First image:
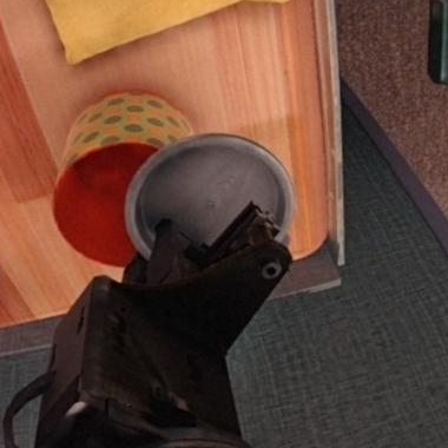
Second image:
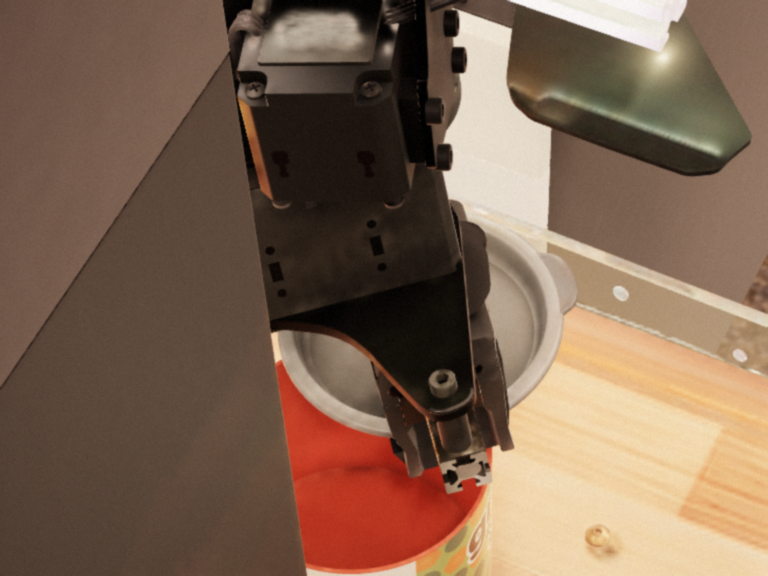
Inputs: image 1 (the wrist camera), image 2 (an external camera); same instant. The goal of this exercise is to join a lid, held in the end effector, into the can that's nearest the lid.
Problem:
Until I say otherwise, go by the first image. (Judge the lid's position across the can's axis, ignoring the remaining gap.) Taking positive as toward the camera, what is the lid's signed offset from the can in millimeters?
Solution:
+4 mm
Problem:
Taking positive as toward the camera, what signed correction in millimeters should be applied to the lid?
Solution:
-4 mm
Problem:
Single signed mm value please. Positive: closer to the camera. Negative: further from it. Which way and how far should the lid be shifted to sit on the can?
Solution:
-4
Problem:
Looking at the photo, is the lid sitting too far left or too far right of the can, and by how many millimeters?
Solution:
Too far right, 32 mm
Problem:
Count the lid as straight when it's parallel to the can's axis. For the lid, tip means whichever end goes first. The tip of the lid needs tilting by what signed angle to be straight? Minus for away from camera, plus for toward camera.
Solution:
+4.0°
